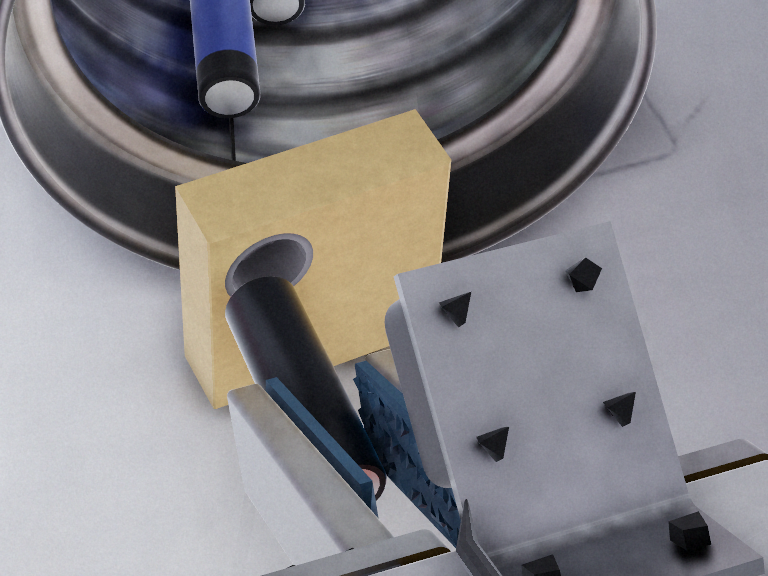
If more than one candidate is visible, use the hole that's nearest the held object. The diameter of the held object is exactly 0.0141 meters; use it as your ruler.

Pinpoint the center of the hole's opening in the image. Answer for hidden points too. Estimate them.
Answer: [269, 268]

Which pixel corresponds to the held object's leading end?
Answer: [257, 298]

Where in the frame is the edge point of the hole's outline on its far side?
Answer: [281, 289]

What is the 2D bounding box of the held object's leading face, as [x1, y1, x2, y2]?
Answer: [223, 271, 291, 324]

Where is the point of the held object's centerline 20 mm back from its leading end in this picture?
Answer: [292, 370]

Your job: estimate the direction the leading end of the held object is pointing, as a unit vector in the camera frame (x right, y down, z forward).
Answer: [-0.35, -0.65, 0.67]

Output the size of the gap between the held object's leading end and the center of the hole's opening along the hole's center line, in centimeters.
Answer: 0.9

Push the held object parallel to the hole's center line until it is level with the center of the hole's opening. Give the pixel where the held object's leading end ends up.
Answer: [238, 265]

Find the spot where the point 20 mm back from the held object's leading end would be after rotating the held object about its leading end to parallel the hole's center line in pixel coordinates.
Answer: [303, 374]

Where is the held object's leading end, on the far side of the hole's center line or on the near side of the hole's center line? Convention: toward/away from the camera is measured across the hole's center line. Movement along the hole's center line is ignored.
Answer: Near side

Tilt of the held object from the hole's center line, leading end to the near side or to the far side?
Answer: Far side

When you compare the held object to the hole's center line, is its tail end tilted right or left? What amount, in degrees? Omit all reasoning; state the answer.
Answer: 4° left
